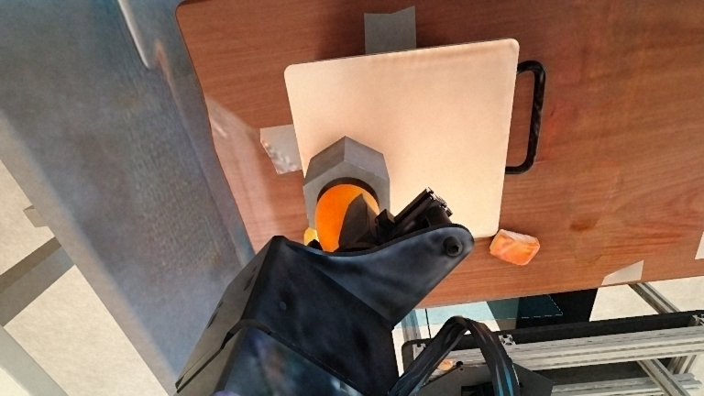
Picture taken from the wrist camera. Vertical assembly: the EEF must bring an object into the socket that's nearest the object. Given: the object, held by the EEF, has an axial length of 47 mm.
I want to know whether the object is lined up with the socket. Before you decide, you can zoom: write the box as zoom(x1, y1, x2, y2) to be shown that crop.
zoom(290, 150, 410, 270)
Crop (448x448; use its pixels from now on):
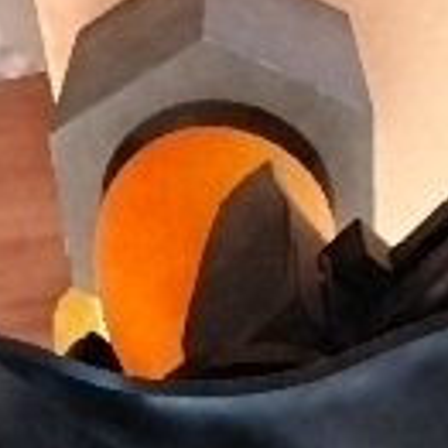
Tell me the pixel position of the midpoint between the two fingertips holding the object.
[207, 311]
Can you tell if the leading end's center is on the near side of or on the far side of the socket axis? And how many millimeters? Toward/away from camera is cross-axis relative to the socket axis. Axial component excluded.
Far side, 1.5 mm
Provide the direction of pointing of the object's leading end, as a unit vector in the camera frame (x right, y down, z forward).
[0.01, -0.36, 0.93]
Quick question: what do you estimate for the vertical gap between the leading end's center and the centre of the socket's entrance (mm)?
6.6 mm
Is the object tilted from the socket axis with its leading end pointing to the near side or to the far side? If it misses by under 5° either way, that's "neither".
Far side
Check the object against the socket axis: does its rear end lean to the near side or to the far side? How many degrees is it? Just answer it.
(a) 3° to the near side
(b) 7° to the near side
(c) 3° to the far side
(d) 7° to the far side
b
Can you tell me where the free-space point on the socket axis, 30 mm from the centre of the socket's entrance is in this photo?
[215, 311]
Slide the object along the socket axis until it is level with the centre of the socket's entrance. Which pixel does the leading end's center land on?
[216, 213]
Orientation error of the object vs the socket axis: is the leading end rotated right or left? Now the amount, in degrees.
Right, 1°
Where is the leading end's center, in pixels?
[216, 234]
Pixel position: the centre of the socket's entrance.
[217, 205]
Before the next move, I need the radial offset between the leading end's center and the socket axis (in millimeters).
1.5 mm
